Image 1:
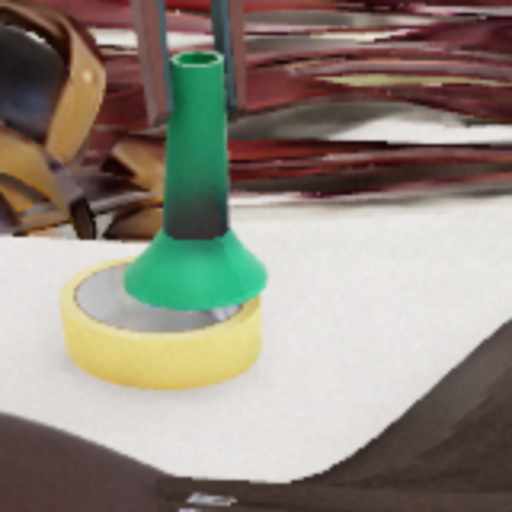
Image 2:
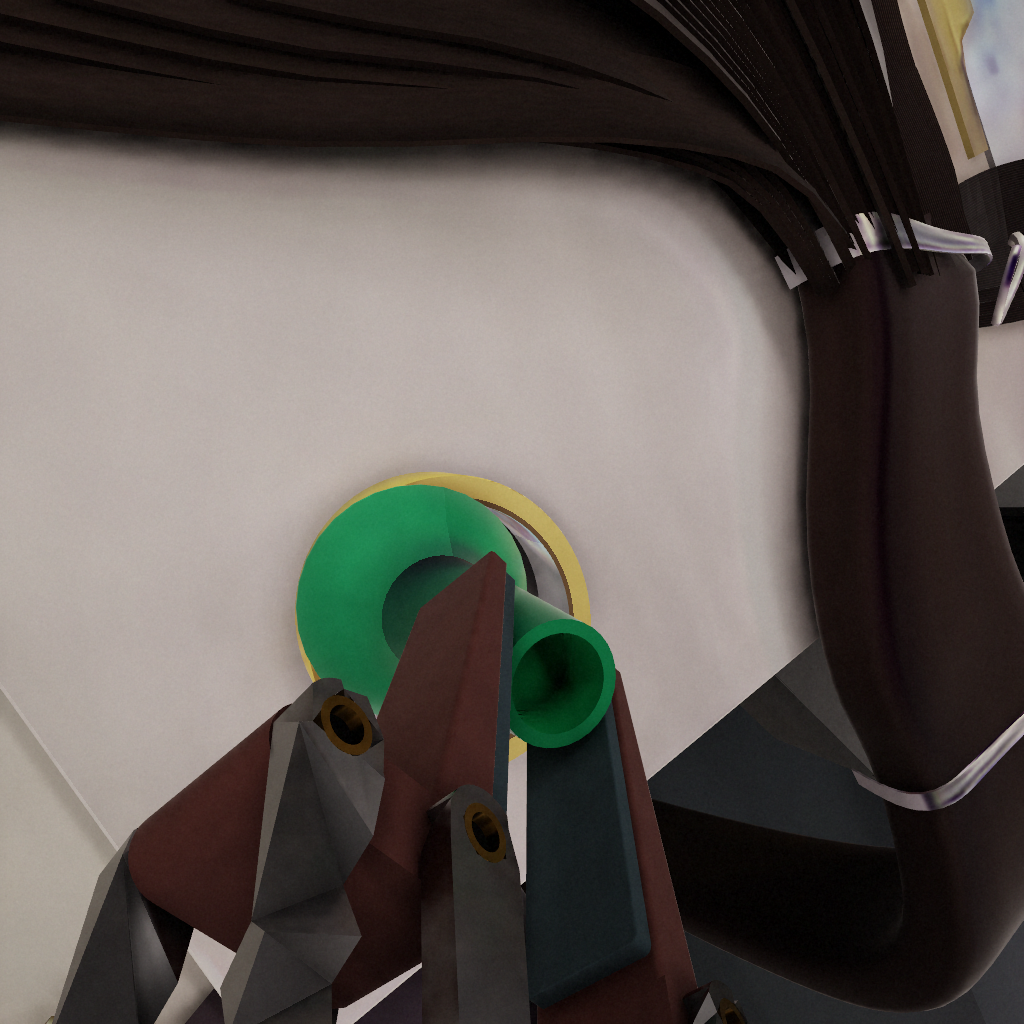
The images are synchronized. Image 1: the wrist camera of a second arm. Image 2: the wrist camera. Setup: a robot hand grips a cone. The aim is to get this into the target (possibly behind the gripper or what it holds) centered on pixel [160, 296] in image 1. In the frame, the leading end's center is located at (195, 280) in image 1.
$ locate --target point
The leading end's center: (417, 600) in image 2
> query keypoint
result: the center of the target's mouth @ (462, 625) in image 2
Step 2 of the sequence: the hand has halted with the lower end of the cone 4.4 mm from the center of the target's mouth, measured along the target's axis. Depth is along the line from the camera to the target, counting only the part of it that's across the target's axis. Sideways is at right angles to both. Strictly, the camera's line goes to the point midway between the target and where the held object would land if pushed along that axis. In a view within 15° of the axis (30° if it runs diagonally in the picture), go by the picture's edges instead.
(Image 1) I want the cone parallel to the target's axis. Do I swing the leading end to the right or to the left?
Left
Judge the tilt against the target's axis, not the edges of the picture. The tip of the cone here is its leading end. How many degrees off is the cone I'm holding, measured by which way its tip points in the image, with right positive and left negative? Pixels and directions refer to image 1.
2°
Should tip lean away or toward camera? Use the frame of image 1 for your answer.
away
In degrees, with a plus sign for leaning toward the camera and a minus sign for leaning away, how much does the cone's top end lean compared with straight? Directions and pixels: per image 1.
-2°
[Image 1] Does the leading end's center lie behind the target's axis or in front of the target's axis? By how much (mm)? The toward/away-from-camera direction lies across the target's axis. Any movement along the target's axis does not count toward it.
Behind, 8 mm
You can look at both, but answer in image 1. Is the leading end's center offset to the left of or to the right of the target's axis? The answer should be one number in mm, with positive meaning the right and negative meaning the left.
17
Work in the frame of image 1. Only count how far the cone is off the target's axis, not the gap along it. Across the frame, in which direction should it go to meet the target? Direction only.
left
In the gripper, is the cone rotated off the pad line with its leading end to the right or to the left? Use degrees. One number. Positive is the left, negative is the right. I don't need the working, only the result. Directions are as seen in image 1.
-1
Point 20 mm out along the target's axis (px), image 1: (160, 252)
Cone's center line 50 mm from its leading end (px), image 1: (195, 166)
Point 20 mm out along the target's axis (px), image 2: (485, 636)
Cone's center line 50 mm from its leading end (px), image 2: (472, 637)
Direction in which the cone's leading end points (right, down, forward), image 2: [-0.39, -0.05, 0.92]
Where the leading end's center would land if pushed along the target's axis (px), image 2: (413, 598)
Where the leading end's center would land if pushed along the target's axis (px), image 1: (195, 289)
